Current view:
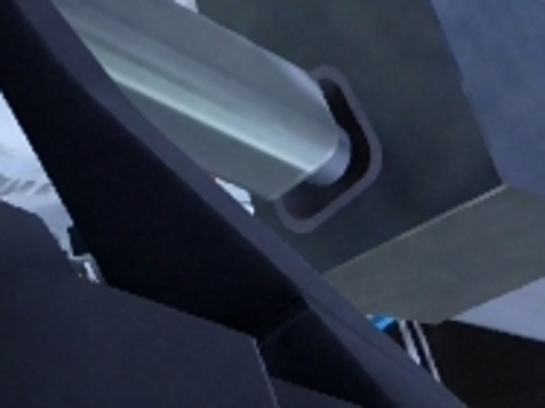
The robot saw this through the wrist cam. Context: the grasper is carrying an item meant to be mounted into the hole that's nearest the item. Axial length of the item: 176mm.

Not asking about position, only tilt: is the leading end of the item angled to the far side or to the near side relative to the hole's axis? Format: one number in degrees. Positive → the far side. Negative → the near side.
0

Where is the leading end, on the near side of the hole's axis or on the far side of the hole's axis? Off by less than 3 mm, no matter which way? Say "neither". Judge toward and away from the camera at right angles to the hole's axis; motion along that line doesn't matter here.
near side

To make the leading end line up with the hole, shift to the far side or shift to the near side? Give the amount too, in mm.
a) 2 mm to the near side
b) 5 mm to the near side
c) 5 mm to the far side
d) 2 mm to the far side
c

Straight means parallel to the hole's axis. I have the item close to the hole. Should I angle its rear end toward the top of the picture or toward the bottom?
Bottom

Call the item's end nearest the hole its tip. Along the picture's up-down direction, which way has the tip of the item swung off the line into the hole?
Downward

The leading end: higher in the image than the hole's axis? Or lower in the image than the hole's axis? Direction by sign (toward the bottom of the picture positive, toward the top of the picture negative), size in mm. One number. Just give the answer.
0

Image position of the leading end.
(325, 154)

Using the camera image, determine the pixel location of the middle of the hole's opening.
(312, 148)

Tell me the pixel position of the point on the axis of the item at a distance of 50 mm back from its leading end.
(95, 41)

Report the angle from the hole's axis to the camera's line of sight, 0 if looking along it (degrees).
40°

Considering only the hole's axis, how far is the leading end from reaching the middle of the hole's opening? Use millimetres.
3 mm

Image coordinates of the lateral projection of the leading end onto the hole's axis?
(301, 144)

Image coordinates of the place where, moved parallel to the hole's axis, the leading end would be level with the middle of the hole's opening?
(337, 157)
